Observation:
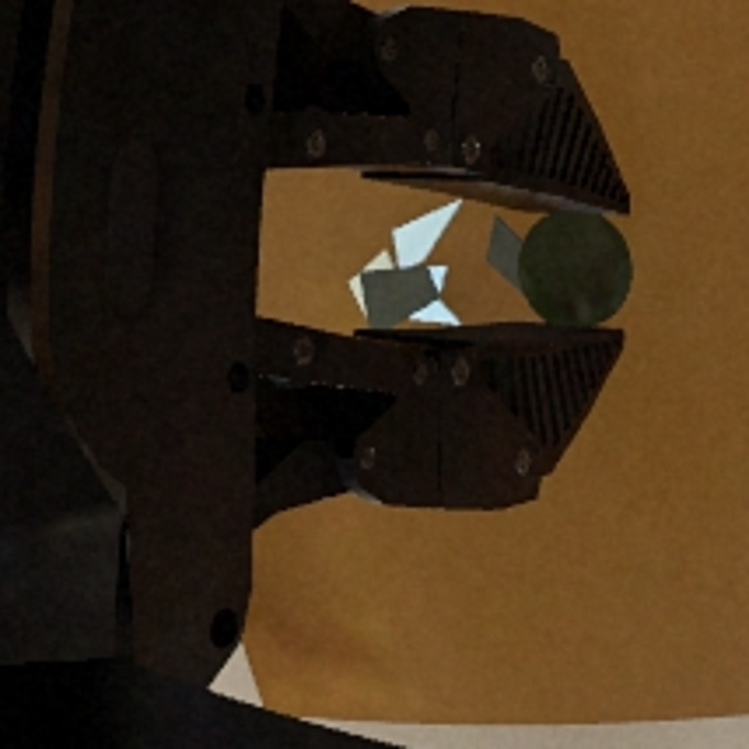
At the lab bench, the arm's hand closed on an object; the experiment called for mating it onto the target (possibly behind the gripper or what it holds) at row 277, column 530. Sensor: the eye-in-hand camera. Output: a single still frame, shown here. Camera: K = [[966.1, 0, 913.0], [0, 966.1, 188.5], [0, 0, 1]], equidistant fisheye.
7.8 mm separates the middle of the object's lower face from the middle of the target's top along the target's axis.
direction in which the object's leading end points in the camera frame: [0.16, -0.01, 0.99]
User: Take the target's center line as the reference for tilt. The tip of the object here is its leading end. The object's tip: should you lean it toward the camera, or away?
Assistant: away
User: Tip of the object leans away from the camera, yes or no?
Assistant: No
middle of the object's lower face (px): [581, 267]
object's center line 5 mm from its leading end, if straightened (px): [576, 268]
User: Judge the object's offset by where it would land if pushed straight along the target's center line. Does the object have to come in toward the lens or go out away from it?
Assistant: out
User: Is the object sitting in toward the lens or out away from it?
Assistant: in
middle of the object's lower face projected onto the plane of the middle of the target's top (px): [589, 266]
